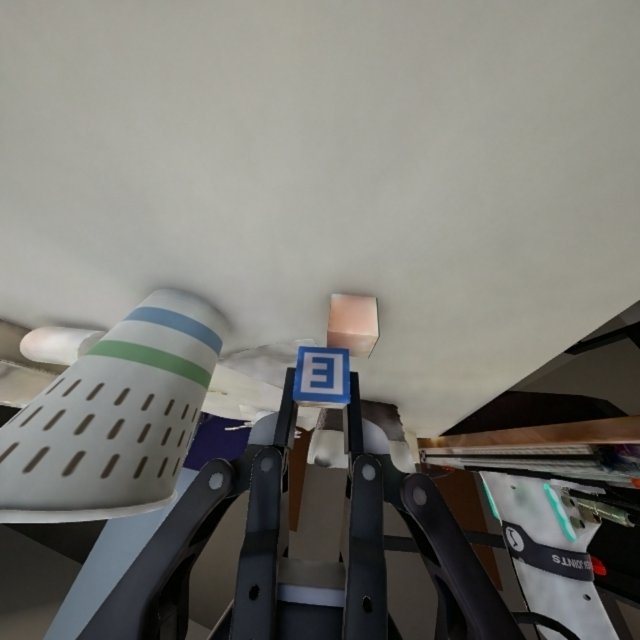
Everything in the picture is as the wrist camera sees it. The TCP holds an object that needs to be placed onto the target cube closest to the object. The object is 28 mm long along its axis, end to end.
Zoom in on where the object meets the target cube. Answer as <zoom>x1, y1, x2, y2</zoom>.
<zoom>260, 300, 430, 470</zoom>
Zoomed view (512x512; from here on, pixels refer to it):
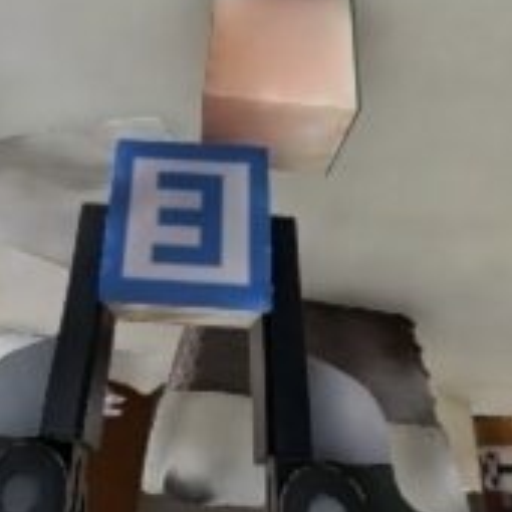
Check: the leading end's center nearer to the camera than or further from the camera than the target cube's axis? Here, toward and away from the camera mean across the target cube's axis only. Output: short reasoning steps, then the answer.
Leading end at (191, 167), target cube at (271, 139)
Gap along the axis ≈ 4.3 mm
Pushed straight on, it lands at (193, 148)
Its miss has a component of 16.4 px further from the camera
Scale that way ≈ 2.3 px/mm
Offset = 16.4 / 2.3 = 7.1 mm
So: further
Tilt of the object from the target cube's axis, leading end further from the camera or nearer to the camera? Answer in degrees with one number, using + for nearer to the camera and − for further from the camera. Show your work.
If it were straight, the object would be seen about 65° from end-on
It's seen about 70° from end-on
Its back end leans 70 - 65 = 5° further from the camera, so its leading end points nearer to the camera
So: 5
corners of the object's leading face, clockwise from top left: (116, 137), (269, 145), (253, 192), (128, 185)
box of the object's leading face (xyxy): [116, 137, 269, 192]
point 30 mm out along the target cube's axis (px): (266, 297)
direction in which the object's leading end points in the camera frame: [0.06, -0.86, 0.50]
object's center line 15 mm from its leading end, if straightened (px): (183, 239)
